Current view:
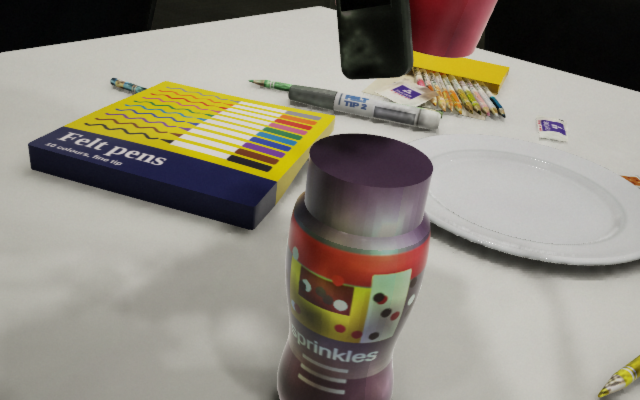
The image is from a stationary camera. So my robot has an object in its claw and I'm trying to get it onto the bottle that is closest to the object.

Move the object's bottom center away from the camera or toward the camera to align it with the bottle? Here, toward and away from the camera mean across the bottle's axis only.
Toward
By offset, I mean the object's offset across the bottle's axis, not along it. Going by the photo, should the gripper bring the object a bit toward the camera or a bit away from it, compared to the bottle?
A bit toward the camera, 26.6 mm.
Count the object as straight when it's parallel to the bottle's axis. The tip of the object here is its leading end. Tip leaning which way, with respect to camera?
Away from the camera.
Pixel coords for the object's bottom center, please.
[404, 23]
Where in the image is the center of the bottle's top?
[371, 157]
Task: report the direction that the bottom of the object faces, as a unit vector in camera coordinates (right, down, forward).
[-0.29, 0.79, 0.54]
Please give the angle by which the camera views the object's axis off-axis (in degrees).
74.4
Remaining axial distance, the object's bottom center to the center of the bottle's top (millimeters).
39.7 mm
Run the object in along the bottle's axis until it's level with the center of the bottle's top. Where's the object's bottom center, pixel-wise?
[386, 131]
